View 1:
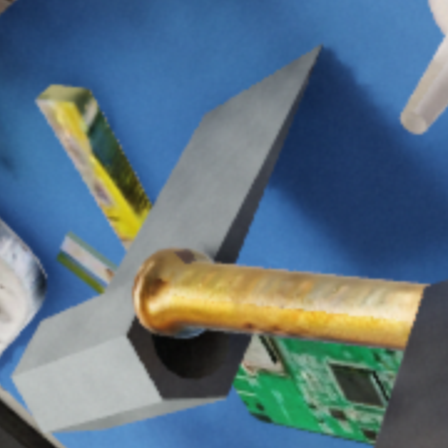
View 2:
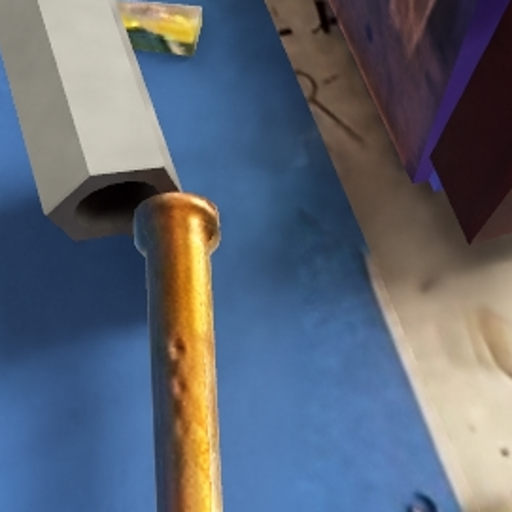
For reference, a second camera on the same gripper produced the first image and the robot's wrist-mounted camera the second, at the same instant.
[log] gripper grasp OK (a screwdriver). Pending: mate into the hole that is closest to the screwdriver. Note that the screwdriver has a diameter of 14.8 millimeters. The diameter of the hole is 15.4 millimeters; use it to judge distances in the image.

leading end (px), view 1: (165, 291)
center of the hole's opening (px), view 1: (192, 334)
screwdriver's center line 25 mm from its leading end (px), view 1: (255, 300)
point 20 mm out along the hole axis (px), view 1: (252, 314)
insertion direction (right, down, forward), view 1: [-0.62, 0.31, 0.72]
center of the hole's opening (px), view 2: (117, 205)
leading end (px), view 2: (175, 210)
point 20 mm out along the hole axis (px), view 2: (148, 306)
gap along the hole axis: 3.9 mm
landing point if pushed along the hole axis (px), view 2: (169, 191)
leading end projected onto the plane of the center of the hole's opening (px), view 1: (154, 295)
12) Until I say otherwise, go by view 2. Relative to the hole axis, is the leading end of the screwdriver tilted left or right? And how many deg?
14 deg right
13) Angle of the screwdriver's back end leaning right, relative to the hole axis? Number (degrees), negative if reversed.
-14
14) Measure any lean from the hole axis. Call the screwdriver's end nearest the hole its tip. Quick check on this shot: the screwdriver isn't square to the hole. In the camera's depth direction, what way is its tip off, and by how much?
Away from the camera, 7°
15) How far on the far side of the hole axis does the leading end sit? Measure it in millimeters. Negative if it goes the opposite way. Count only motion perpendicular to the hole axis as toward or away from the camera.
0.9
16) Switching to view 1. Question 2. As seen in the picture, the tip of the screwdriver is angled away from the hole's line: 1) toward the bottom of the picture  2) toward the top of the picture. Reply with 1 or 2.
2
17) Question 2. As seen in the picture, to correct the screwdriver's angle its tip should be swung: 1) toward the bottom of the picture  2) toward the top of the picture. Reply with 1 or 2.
1
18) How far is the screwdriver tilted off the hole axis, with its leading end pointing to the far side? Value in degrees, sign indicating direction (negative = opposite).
-1
